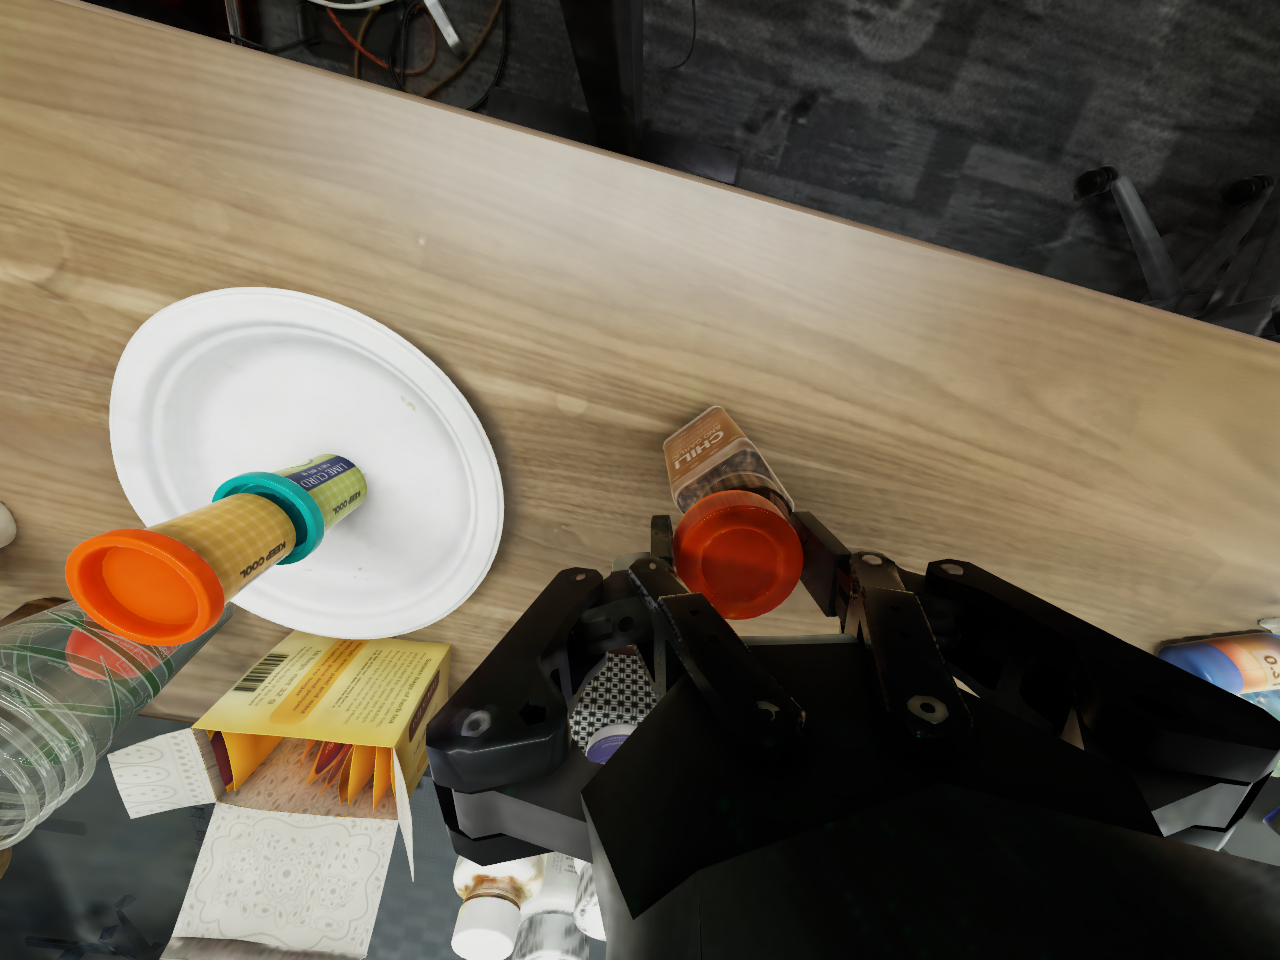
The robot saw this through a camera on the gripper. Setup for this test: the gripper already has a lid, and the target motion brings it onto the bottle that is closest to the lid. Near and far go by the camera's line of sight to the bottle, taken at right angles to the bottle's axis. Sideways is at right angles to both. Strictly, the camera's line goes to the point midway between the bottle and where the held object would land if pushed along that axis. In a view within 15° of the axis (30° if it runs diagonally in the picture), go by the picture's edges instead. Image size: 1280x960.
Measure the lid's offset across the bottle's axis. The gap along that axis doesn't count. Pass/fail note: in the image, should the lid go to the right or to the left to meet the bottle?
To the right
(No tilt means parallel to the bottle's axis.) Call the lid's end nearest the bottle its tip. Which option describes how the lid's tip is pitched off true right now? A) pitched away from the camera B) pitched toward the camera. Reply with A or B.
A
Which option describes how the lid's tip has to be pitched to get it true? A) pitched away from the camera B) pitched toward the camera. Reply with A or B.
B
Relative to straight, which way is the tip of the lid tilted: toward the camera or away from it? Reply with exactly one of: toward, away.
away
